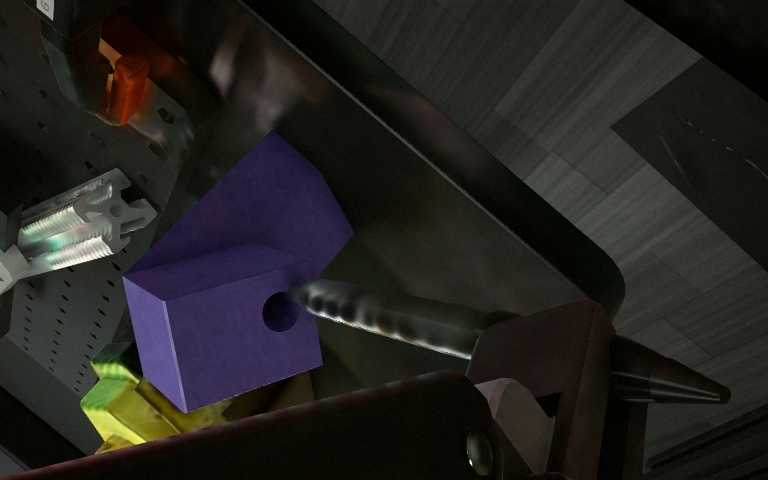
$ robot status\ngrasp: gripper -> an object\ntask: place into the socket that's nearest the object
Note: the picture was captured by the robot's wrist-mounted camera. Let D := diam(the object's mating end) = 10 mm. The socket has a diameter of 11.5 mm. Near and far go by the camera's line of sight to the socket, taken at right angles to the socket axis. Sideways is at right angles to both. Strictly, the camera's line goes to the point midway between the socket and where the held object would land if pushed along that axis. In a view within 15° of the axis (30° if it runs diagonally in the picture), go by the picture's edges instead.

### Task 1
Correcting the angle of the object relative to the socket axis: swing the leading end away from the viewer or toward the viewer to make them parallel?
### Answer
Toward

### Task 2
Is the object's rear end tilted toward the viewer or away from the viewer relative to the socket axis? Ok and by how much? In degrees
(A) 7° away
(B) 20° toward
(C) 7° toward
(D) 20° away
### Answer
C

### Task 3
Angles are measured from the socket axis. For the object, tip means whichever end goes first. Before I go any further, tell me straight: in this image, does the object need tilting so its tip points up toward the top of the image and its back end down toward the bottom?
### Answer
Yes

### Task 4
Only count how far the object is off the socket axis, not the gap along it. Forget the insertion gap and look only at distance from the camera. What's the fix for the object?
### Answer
Move it toward the camera.

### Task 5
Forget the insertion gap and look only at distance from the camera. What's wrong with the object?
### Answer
Too far from the camera.
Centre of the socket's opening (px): (281, 311)
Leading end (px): (297, 292)
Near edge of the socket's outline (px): (264, 304)
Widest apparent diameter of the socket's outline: 42 px
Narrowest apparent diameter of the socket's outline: 36 px
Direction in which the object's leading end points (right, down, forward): [-0.47, -0.04, 0.88]
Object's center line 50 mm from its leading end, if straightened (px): (395, 332)
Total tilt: 7°
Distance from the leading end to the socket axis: 7.0 mm
